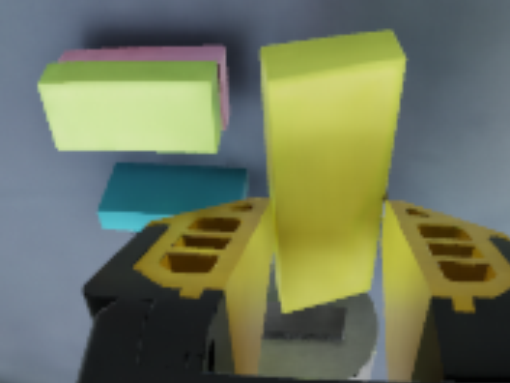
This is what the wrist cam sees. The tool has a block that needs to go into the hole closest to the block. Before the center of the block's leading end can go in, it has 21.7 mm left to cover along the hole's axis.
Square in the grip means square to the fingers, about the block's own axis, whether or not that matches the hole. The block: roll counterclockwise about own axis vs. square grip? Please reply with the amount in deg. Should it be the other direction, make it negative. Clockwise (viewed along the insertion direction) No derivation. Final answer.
18

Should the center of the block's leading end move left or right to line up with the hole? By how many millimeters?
8.0 mm left

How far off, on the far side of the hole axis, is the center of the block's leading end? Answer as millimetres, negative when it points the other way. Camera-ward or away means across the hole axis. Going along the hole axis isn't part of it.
0.2

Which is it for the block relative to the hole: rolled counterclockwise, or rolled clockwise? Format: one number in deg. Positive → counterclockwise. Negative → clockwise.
19

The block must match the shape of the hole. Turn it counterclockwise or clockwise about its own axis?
clockwise

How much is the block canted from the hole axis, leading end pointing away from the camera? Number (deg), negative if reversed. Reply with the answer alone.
4

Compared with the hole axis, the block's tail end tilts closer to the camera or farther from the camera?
closer

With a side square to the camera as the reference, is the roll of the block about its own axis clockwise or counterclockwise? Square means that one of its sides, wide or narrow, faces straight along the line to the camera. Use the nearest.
counterclockwise

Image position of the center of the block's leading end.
[323, 287]

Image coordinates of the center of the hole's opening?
[299, 322]

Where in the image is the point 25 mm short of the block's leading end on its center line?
[325, 243]

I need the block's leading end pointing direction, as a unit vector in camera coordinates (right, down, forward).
[-0.06, 0.57, 0.82]

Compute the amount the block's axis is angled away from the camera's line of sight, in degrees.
31

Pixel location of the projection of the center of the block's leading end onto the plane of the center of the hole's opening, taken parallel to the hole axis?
[321, 323]
